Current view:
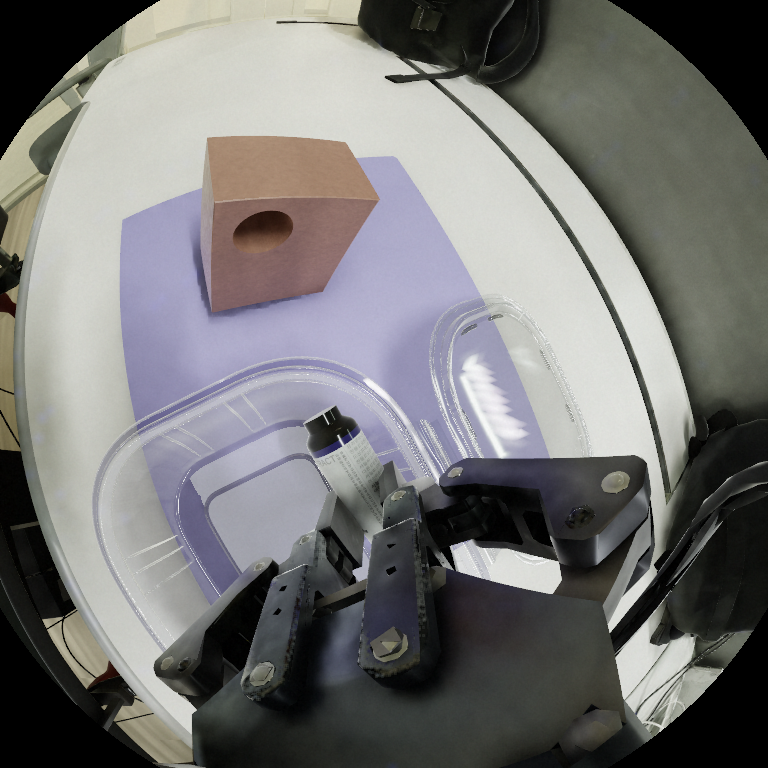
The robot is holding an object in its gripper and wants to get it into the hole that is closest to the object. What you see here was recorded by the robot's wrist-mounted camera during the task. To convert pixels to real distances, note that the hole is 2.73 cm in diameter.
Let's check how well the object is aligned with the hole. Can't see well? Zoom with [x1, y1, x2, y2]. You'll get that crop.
[10, 170, 470, 630]
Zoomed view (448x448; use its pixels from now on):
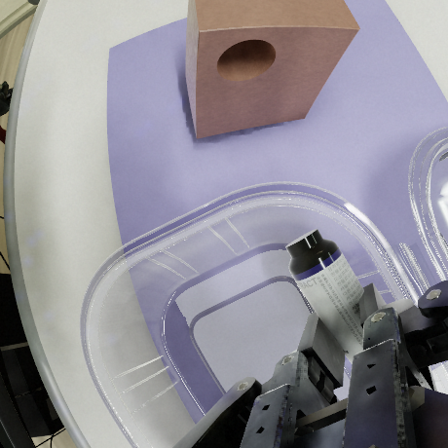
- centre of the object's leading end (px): (301, 237)
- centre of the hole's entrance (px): (246, 61)
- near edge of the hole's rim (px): (241, 41)
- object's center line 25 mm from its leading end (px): (330, 286)
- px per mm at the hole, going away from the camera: 1.4
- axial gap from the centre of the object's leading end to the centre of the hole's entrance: 80 mm
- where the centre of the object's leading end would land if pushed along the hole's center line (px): (250, 87)
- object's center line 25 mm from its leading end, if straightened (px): (323, 292)
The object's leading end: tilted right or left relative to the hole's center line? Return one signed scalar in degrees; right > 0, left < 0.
-9.1
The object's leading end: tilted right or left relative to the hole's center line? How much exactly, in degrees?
9.1° left
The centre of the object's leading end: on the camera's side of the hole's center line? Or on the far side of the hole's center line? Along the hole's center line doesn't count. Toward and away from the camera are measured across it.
far side
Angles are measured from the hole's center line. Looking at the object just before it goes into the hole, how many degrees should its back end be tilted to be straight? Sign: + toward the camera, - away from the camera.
+10.3°
